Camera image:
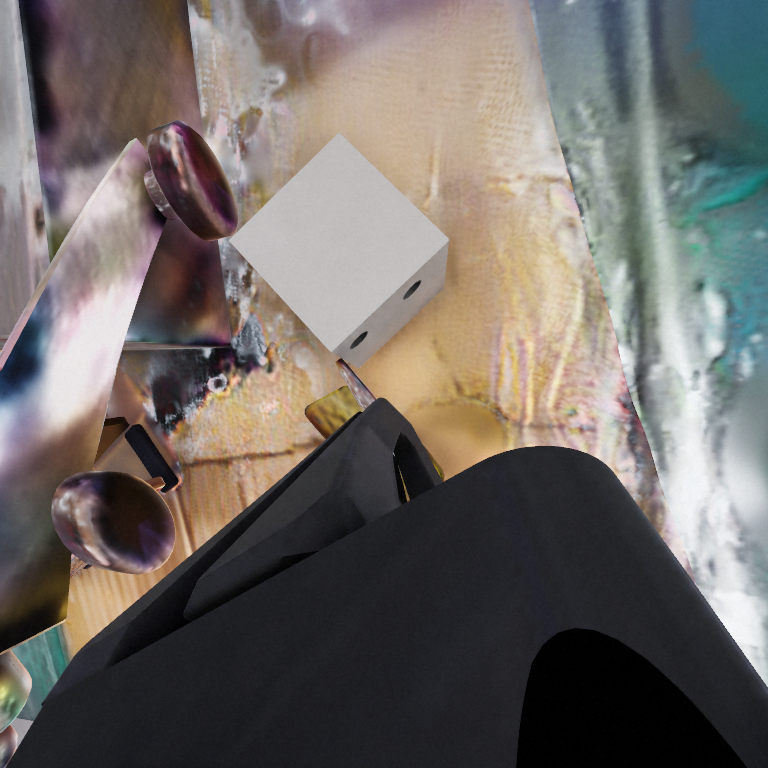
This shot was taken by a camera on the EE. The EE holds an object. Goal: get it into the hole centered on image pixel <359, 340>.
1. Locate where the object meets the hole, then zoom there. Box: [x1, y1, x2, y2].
[280, 300, 390, 410]
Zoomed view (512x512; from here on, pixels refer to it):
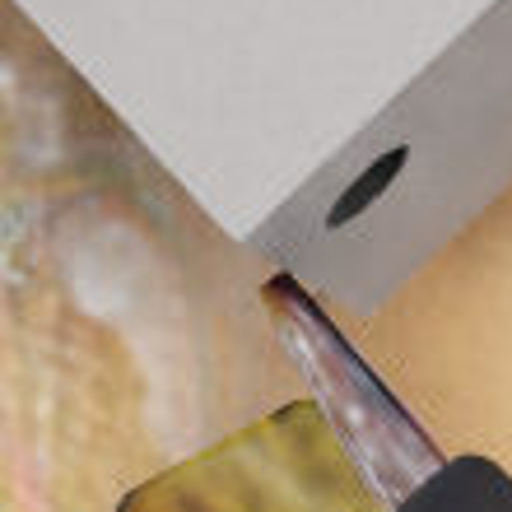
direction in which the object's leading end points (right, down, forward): [-0.58, -0.81, -0.01]
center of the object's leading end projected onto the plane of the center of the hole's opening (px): (258, 267)
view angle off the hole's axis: 75 degrees
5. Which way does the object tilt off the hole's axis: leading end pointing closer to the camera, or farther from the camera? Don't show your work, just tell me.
closer
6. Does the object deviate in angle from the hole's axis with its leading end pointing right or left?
right
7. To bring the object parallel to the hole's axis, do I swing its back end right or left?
right
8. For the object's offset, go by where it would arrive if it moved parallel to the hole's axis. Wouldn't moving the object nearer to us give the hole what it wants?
No
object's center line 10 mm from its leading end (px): (359, 405)
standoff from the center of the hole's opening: 1.0 mm
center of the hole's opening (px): (367, 187)
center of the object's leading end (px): (268, 278)
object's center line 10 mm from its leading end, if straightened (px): (371, 391)
